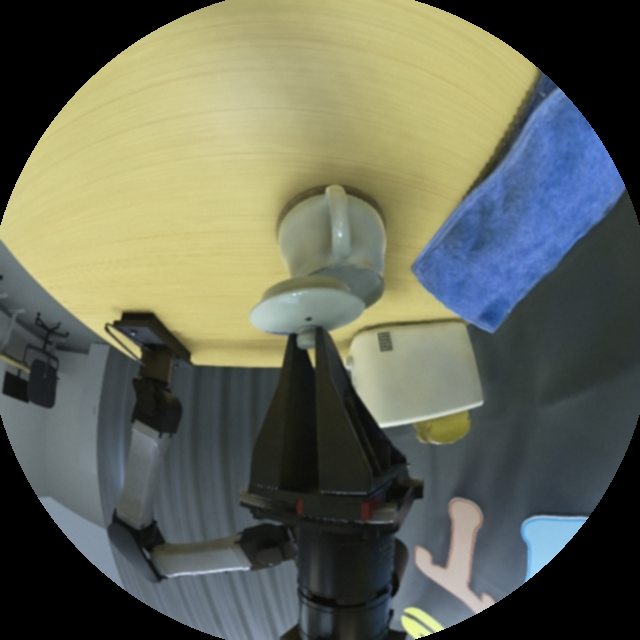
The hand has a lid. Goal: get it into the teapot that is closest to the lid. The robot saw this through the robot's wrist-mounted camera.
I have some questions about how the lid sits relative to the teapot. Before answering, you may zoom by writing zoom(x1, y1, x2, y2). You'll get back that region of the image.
zoom(140, 190, 450, 500)
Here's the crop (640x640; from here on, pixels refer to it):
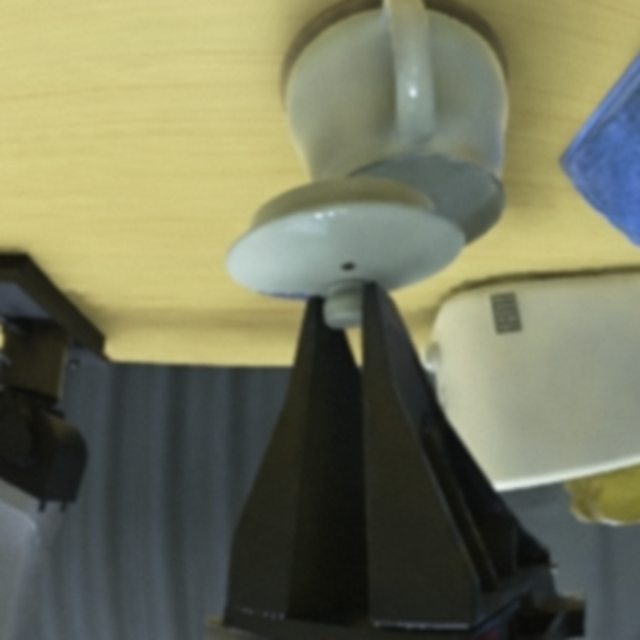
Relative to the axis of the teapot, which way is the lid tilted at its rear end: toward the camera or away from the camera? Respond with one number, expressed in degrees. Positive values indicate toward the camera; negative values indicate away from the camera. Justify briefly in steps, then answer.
Leading end at x=342, y=224
20 mm back along its center line: x=349, y=293
If it were straight, that would be at x=345, y=290
The difference has a component of 3.7 px away from the camera
At about 1.61 px/mm, that's 3.7 / 1.61 = 2.3 mm
Its rear end leans asin(2.3 / 20) = 7° that way, so its leading end points toward the camera
Answer: -7
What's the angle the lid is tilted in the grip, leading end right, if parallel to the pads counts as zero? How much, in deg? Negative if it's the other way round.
0
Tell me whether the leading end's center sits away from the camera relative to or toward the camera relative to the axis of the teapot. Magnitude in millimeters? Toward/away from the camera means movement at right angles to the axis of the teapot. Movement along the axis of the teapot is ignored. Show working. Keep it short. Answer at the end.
Leading end at x=342, y=224, teapot at x=412, y=216
Gap along the axis ≈ 13.3 mm
Pushed straight in, it lands at x=340, y=185
Its miss has a component of 37.6 px toward the camera
Scale that way ≈ 1.84 px/mm
Offset = 37.6 / 1.84 = 20.4 mm
Answer: Toward, 20.4 mm
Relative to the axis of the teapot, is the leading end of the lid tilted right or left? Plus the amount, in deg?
Left, 2°
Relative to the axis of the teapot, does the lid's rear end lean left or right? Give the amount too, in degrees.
Right, 2°
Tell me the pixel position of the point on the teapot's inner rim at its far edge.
x=411, y=258
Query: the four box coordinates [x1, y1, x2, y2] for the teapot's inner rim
[323, 159, 499, 258]
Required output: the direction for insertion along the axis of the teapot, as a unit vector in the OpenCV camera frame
[-0.07, -0.89, 0.45]
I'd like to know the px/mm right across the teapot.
3.1
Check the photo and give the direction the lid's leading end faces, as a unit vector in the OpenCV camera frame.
[-0.12, -0.93, 0.35]
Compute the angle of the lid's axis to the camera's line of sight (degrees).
64°
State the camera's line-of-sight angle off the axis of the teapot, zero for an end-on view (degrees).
58°
